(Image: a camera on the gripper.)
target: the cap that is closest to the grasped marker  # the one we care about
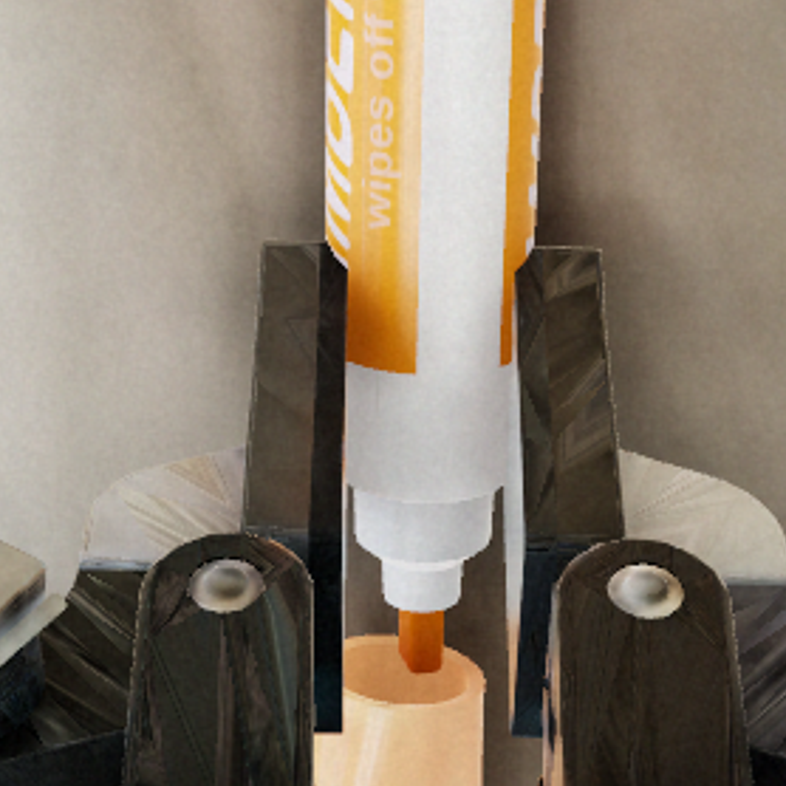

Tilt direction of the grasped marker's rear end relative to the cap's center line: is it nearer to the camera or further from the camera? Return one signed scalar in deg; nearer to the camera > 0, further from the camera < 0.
3

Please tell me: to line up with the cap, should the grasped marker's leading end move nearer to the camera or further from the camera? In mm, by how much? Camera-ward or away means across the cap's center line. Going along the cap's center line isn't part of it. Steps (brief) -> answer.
Leading end at (420, 664), cap at (399, 670)
Gap along the axis ≈ 0.6 mm
Pushed straight in, it lands at (419, 670)
Its miss has a component of 2.8 px further from the camera
Scale that way ≈ 4.64 px/mm
Offset = 2.8 / 4.64 = 0.6 mm
Answer: 0.6 mm nearer

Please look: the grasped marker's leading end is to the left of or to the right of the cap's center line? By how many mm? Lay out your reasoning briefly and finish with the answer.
Leading end at (420, 664), cap at (399, 670)
Gap along the axis ≈ 0.6 mm
Pushed straight in, it lands at (419, 670)
Its miss has a component of 19.6 px to the right
Scale that way ≈ 10.95 px/mm
Offset = 19.6 / 10.95 = 1.8 mm
Answer: 1.8 mm right
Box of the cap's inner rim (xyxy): [330, 640, 469, 702]
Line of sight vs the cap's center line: 65 deg
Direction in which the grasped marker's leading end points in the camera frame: [-0.01, 0.92, 0.39]
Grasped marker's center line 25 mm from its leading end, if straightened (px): (452, 405)
